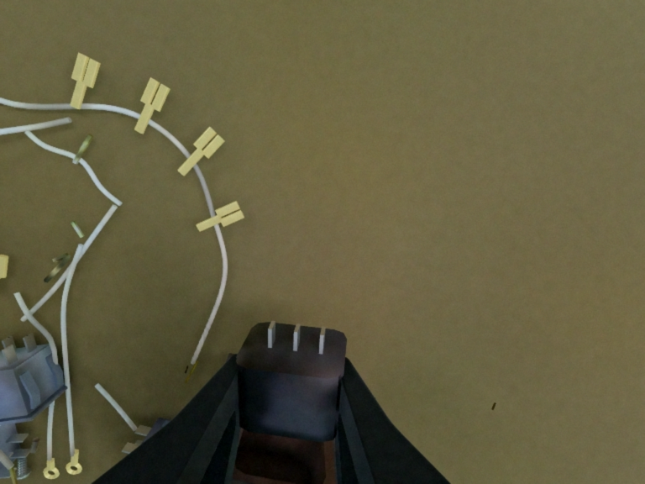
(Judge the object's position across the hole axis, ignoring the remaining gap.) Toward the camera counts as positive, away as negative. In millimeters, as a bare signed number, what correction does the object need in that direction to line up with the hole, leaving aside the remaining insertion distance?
-11.5
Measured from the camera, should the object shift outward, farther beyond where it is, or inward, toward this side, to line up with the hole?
Outward
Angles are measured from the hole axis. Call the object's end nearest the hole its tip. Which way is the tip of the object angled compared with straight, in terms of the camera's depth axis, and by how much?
Away from the camera, 8°
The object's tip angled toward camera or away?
away
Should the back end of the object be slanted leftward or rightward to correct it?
It should be slanted rightward.
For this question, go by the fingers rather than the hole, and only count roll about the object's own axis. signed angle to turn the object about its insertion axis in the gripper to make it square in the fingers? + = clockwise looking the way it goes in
-9°
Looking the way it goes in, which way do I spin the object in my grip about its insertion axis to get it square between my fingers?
Counterclockwise
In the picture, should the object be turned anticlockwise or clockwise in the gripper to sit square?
anticlockwise
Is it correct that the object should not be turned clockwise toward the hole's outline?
Yes
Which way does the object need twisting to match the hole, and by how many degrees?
Counterclockwise, 9°
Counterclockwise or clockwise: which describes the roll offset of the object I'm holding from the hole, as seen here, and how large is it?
Clockwise, 9°.
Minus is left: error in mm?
-1.1 mm
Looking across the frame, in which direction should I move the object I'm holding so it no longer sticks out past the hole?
To the right.
